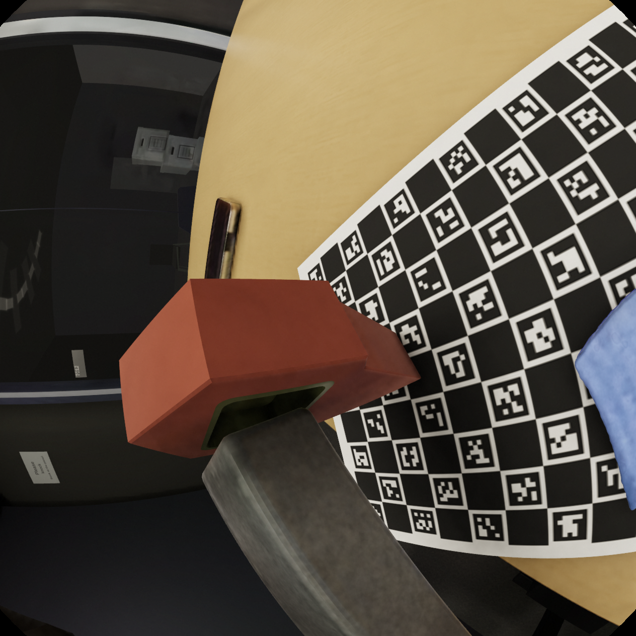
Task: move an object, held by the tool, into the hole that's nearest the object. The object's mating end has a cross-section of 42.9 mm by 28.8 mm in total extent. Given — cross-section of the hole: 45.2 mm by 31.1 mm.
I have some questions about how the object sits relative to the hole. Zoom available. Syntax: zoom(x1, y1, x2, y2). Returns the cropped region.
zoom(30, 246, 420, 636)
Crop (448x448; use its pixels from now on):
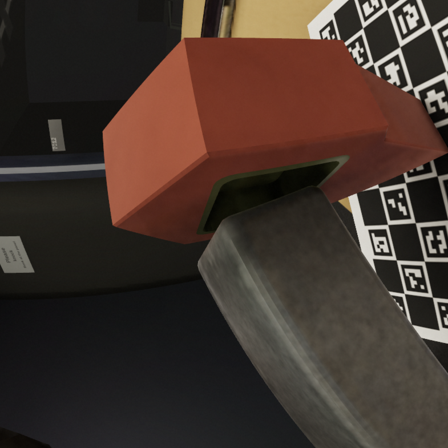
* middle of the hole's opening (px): (263, 202)
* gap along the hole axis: 5 mm
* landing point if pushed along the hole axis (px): (243, 208)
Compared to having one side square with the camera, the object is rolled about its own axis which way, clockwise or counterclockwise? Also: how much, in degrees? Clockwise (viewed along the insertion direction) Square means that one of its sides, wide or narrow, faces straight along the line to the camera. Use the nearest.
23° clockwise
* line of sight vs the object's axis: 79°
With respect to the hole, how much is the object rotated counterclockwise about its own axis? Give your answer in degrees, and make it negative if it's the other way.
-3
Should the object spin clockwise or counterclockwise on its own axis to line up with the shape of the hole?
counterclockwise
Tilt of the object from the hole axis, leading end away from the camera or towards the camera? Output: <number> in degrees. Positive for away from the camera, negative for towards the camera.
-1
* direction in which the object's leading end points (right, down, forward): [-0.52, -0.75, 0.41]
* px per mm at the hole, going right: 3.5
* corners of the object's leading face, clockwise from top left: (218, 216), (319, 178), (267, 231), (194, 260)
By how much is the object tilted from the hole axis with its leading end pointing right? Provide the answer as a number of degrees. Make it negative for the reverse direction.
-9
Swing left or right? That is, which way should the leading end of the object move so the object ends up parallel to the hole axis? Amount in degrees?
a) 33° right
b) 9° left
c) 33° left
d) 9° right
d
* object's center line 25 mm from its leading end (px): (295, 306)
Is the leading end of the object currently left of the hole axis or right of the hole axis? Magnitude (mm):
6 mm left
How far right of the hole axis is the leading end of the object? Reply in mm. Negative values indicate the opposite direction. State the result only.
-6
